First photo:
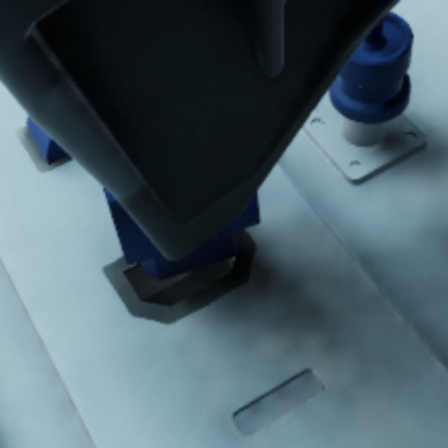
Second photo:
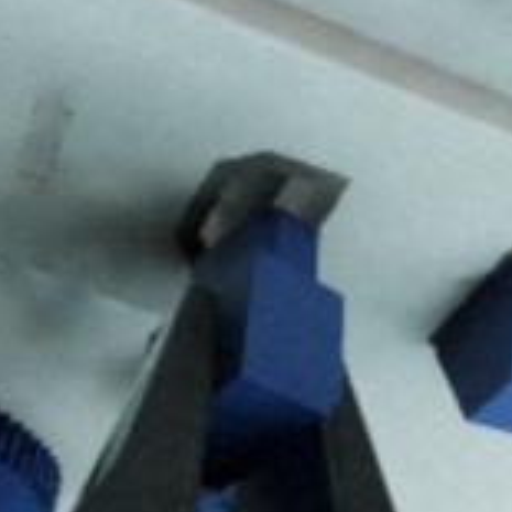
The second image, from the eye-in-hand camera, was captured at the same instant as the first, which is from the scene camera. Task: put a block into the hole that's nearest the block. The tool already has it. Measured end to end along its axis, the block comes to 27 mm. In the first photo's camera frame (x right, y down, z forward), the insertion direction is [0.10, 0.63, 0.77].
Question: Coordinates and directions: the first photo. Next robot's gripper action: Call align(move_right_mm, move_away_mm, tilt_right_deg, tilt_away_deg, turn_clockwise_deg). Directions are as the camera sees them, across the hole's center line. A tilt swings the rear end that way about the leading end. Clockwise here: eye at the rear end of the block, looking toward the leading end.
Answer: align(-1.3, -1.4, 1, 0, 0)
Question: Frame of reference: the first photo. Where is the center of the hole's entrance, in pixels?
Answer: (185, 267)
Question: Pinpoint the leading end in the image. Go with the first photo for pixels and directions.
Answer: (190, 248)
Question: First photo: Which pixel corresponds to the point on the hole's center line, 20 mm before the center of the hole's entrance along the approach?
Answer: (171, 196)
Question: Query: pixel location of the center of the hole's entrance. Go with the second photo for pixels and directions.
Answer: (251, 222)
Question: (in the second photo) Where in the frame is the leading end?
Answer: (250, 250)
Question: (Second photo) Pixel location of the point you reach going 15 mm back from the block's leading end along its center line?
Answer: (238, 349)
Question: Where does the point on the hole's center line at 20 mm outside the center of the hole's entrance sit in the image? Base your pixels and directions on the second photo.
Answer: (234, 354)
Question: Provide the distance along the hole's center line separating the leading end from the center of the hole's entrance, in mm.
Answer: 3
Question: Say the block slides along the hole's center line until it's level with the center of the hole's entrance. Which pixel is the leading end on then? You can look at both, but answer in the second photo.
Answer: (252, 233)
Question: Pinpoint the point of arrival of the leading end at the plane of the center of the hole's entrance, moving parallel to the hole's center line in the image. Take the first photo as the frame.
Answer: (192, 258)
